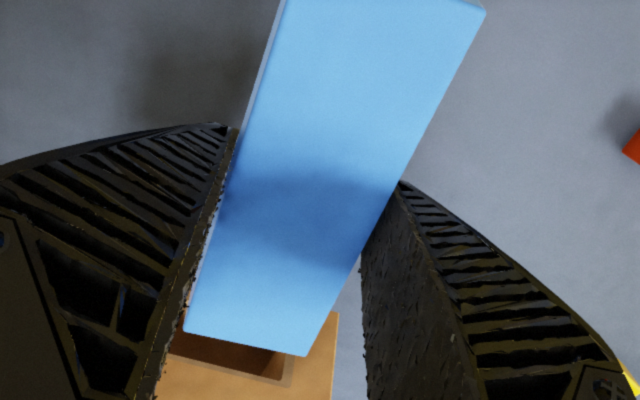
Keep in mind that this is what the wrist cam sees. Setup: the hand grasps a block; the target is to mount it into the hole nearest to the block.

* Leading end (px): (247, 321)
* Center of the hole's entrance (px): (230, 339)
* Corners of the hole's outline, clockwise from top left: (182, 298), (290, 327), (281, 381), (165, 352)
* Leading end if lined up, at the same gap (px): (248, 302)
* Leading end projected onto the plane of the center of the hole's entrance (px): (229, 357)
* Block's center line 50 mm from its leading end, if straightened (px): (316, 184)

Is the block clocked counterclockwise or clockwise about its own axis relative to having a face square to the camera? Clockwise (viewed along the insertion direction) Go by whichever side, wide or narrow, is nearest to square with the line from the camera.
Counterclockwise

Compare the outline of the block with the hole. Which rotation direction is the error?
Counterclockwise

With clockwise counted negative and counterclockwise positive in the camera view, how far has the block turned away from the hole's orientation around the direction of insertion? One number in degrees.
+3.1°

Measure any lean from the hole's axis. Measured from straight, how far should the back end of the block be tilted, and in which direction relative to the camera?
12.1°, toward the camera

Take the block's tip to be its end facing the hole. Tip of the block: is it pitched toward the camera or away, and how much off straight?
Toward, 12.1°

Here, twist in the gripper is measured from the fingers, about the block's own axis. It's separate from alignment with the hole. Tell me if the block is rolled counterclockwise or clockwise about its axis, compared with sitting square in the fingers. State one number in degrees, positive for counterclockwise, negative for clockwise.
+1.3

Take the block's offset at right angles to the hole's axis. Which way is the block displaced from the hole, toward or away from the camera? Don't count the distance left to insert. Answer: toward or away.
toward
